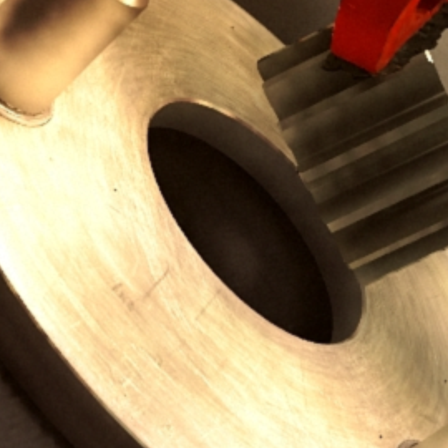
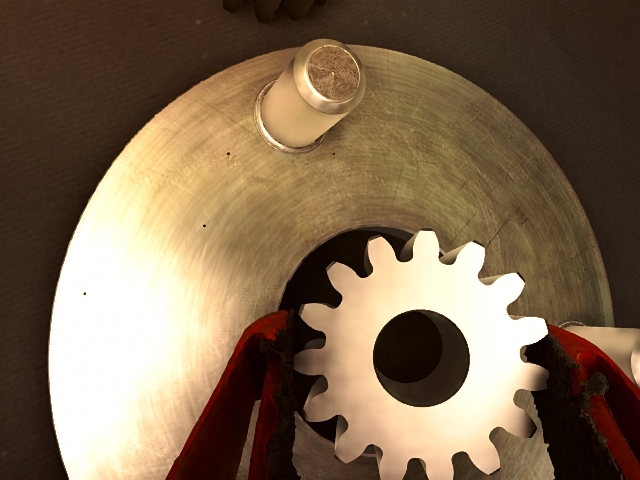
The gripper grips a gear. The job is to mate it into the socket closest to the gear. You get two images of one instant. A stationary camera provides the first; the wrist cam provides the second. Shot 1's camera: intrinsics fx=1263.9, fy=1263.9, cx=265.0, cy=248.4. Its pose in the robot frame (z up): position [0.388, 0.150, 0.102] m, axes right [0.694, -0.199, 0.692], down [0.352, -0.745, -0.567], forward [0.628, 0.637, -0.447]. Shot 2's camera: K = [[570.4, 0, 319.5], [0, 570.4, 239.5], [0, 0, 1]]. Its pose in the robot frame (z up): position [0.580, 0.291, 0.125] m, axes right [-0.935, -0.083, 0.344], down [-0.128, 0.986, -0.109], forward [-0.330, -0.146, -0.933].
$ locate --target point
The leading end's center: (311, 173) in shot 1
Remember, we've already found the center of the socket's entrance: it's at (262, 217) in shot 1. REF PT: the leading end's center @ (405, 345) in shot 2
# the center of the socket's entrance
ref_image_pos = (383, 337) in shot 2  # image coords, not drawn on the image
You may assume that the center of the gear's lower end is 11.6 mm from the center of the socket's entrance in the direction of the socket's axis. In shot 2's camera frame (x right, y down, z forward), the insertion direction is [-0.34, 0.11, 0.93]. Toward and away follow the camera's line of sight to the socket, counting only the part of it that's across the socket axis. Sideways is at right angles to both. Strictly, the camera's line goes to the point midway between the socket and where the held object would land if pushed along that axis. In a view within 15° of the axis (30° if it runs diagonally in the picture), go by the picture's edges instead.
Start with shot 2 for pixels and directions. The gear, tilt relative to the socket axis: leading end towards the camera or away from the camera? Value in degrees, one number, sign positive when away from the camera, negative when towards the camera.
23

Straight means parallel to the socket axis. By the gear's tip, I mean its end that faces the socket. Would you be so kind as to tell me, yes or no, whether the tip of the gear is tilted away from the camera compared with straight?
Yes

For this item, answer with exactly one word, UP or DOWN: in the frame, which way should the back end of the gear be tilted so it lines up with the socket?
UP

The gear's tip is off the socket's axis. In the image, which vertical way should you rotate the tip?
Down

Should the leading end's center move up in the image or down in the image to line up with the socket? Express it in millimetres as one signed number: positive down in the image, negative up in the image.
-1.1

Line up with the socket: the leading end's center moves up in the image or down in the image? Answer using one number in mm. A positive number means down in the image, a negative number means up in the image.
-1.1

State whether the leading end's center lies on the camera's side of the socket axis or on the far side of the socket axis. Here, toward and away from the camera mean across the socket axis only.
Camera's side
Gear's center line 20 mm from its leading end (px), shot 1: (420, 122)
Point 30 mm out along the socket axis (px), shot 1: (391, 108)
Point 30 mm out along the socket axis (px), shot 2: (460, 346)
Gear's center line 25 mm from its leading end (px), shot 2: (421, 357)
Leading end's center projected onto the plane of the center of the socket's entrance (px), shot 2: (380, 342)
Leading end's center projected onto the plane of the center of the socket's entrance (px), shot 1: (263, 213)

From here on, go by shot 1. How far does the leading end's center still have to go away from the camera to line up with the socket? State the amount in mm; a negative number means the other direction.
-1.3

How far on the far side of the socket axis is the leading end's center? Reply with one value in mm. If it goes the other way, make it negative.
1.3
